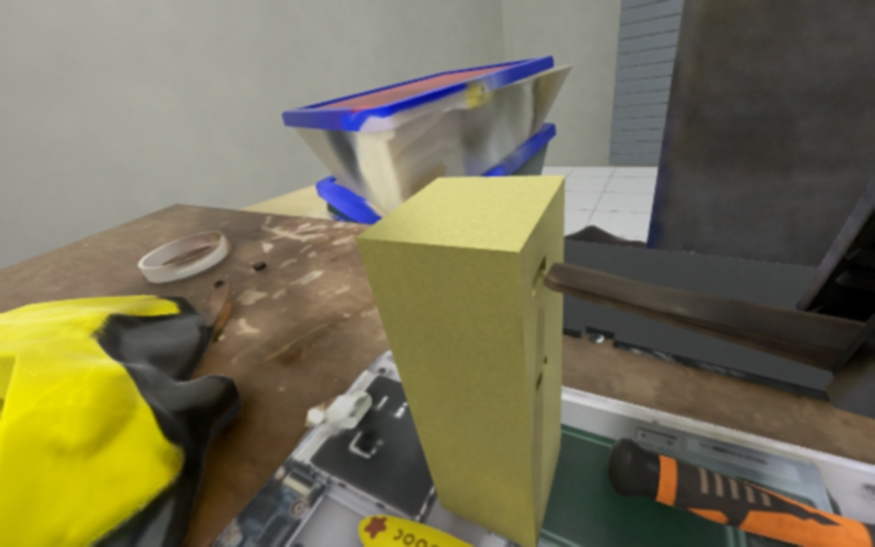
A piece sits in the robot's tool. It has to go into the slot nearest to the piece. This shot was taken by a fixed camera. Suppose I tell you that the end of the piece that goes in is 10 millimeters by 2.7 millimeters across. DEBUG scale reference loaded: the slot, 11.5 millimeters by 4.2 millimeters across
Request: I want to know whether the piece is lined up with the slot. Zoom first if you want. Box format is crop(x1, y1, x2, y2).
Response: crop(460, 110, 750, 400)
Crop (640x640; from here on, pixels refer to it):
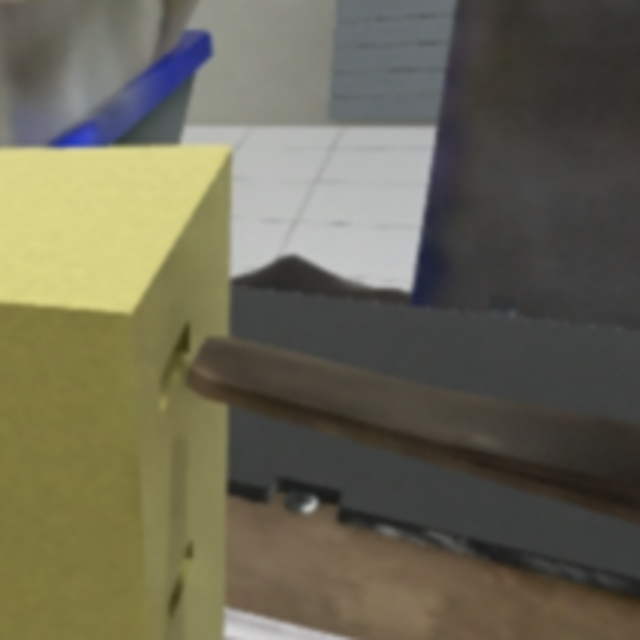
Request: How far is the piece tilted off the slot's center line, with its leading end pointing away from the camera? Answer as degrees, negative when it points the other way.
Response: -2
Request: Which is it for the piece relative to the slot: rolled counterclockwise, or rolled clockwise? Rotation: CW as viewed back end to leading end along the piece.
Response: clockwise
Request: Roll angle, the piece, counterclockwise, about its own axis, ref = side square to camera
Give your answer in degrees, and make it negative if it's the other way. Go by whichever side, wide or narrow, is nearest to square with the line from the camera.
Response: 28
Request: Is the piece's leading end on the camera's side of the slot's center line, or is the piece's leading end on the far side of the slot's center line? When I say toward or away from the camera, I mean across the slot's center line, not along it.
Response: far side
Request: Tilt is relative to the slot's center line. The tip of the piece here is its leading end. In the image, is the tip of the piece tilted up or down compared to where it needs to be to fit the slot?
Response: up
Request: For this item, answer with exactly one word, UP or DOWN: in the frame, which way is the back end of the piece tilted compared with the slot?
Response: DOWN
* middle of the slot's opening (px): (175, 365)
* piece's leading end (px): (195, 360)
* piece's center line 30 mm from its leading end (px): (552, 444)
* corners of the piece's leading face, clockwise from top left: (208, 333), (205, 351), (181, 390), (184, 370)
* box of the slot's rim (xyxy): [159, 319, 189, 415]
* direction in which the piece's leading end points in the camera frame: [-0.86, -0.24, 0.44]
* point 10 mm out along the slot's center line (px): (283, 377)
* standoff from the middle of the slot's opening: 1.5 mm
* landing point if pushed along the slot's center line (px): (181, 358)
